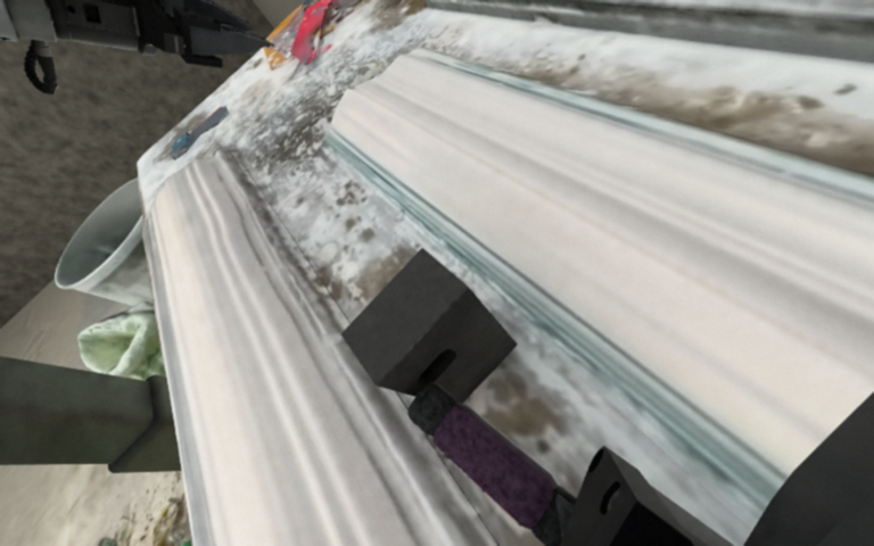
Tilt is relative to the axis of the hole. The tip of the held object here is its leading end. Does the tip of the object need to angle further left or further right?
Further right

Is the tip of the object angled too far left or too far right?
Too far left

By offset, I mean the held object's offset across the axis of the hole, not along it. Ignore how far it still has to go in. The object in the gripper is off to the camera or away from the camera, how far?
Away from the camera, 3 mm.

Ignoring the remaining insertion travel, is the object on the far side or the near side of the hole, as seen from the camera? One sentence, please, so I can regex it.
It is on the far side.

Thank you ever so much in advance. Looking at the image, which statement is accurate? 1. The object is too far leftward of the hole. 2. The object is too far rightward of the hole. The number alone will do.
1

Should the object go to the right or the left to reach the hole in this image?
The right

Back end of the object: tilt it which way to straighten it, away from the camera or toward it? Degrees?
Toward the camera, 8°
